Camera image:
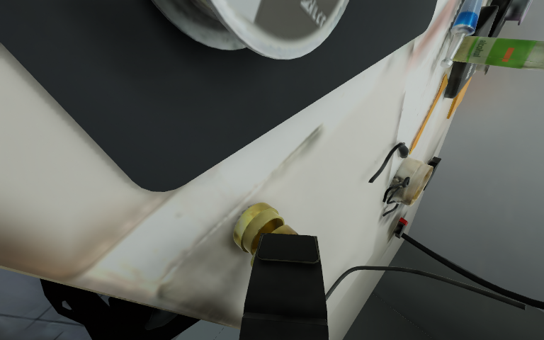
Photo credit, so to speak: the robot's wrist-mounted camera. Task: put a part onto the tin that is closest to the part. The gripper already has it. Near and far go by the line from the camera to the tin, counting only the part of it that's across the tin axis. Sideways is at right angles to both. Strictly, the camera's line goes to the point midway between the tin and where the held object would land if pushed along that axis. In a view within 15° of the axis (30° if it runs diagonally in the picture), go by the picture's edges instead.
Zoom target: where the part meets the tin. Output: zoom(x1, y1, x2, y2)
zoom(220, 200, 320, 300)
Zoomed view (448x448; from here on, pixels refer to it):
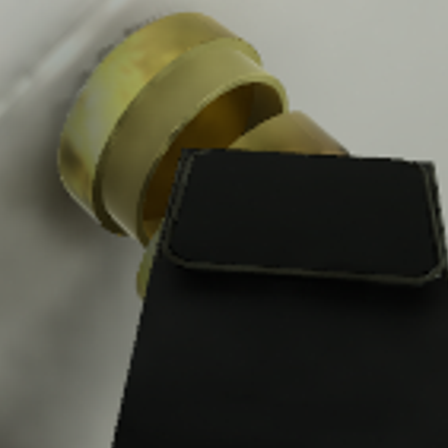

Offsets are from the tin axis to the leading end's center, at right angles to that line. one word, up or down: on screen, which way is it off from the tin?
down

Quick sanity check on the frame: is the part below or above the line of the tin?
Below

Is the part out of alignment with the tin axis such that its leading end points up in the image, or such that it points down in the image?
up

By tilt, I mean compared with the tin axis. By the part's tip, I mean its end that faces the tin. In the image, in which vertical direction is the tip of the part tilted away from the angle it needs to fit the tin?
Up

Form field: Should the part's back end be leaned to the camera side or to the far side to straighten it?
The back end should be leaned 7° to the camera side.

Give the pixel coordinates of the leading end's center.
[229, 208]

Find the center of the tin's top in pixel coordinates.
[217, 165]

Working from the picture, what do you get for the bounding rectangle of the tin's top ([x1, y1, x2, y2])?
[135, 74, 289, 255]

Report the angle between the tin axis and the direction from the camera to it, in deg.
62

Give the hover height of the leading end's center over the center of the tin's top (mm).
5.0

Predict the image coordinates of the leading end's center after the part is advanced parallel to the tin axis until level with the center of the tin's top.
[202, 184]
